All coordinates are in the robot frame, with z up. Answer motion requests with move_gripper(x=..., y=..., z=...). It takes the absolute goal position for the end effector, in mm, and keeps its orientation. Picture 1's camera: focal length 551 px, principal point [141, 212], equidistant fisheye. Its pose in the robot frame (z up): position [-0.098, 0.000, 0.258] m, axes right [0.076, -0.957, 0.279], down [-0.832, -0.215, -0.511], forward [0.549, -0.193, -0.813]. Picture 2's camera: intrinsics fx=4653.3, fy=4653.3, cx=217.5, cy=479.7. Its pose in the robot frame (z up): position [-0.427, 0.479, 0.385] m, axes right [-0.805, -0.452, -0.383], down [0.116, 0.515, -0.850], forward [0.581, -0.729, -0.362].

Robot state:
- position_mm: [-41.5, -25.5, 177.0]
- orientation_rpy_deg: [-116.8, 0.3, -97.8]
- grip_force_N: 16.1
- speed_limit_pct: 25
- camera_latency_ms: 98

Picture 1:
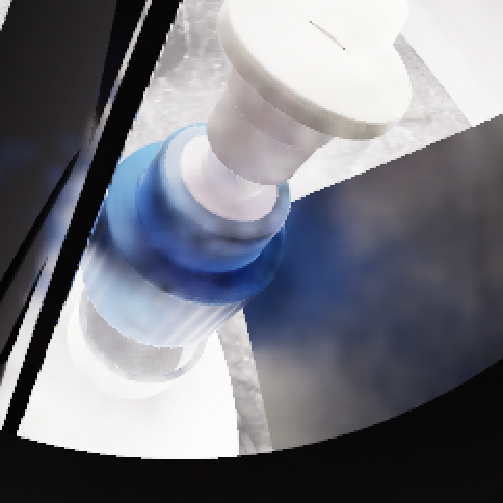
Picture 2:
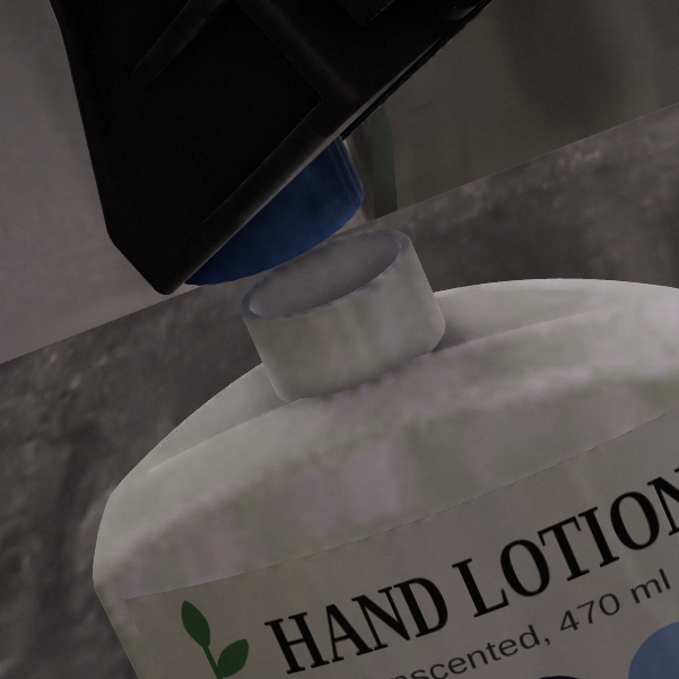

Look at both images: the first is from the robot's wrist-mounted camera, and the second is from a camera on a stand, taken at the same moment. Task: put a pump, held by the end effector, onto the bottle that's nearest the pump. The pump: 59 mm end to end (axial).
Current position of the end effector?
[-41.5, -25.5, 177.0]
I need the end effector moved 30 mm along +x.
move_gripper(x=-11.5, y=-25.5, z=177.0)
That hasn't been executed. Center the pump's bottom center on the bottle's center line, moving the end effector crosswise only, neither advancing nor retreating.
move_gripper(x=-47.8, y=-25.4, z=177.0)
